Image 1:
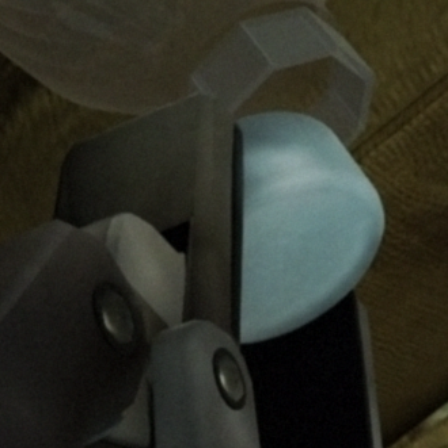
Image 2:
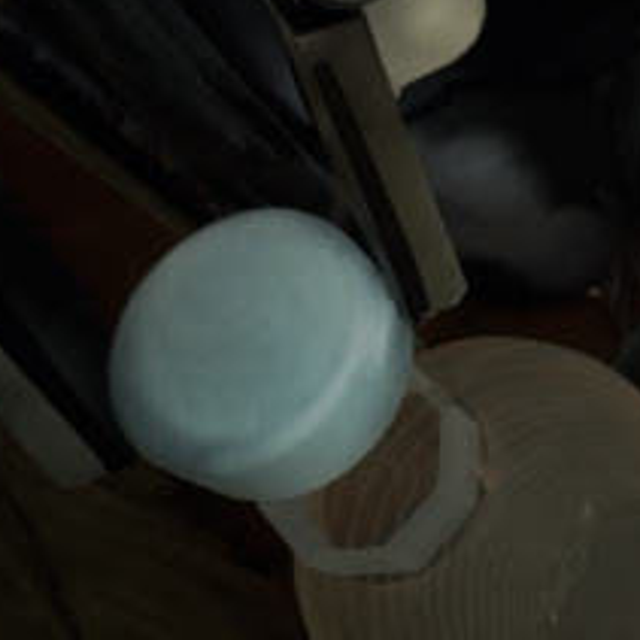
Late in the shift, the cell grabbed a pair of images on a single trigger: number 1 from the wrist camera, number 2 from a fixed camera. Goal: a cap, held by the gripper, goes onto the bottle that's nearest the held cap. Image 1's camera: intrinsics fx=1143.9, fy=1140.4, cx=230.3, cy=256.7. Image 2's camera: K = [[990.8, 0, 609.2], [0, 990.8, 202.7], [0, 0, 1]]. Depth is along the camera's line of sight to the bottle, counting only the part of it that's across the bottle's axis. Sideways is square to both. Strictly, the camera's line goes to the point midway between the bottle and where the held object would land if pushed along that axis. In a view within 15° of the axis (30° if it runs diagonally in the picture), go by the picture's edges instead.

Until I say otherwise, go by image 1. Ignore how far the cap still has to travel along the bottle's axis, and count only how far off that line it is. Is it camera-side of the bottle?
No.

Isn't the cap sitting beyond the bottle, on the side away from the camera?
Yes

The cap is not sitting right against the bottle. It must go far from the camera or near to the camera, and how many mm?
Near to the camera, by 2 mm.

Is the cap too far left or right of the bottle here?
left

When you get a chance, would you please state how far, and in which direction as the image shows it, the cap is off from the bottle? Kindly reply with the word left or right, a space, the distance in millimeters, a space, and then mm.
left 12 mm

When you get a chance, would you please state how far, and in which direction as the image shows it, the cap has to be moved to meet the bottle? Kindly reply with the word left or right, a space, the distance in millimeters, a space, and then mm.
right 12 mm
